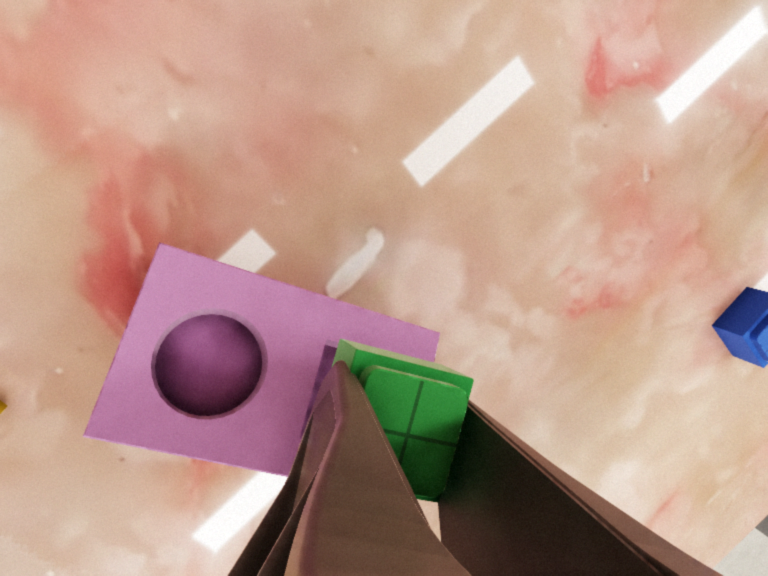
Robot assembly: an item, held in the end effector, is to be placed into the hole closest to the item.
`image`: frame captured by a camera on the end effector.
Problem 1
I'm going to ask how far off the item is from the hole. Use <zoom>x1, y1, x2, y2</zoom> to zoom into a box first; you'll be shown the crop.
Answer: <zoom>170, 266, 480, 576</zoom>
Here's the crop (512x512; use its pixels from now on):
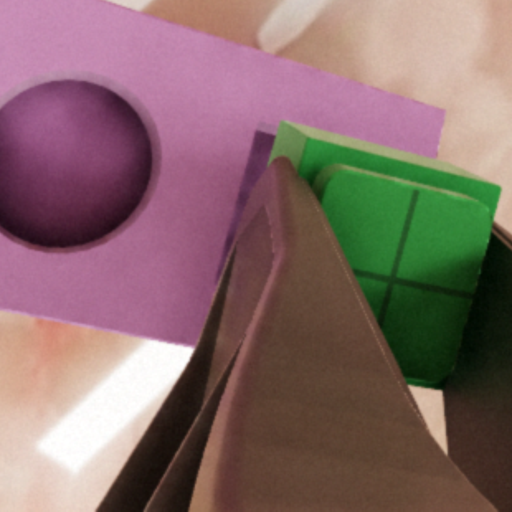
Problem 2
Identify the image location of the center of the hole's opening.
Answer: (314, 223)
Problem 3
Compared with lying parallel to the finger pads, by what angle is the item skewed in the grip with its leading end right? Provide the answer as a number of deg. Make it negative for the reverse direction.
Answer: 0
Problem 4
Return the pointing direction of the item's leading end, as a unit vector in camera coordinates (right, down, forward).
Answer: [-0.29, -0.03, 0.96]
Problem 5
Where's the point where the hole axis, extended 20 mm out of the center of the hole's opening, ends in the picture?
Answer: (350, 228)
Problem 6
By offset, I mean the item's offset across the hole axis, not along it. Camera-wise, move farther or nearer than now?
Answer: Farther
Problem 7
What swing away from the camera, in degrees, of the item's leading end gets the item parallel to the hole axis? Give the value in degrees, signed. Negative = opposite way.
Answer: -2
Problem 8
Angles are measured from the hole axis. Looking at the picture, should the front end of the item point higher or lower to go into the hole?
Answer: lower
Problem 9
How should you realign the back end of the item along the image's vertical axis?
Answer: Tilt it up
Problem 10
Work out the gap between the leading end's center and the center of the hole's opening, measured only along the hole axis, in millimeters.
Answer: 24.0 mm
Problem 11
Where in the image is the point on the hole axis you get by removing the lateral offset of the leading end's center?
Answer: (358, 229)
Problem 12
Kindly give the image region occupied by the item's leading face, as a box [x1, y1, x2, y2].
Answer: [225, 118, 451, 341]
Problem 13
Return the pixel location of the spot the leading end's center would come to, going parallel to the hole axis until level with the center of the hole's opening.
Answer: (300, 226)
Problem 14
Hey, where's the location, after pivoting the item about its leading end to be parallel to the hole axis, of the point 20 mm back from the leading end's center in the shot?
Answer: (391, 240)
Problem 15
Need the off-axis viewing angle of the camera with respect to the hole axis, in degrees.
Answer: 19 degrees
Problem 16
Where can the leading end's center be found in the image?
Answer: (343, 233)
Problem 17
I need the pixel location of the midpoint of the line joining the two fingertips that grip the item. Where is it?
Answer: (363, 198)
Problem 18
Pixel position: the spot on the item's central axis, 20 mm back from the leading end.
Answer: (382, 271)
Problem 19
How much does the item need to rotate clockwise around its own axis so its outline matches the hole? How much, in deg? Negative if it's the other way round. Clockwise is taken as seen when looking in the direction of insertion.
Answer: 2
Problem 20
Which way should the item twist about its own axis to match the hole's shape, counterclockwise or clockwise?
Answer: Clockwise
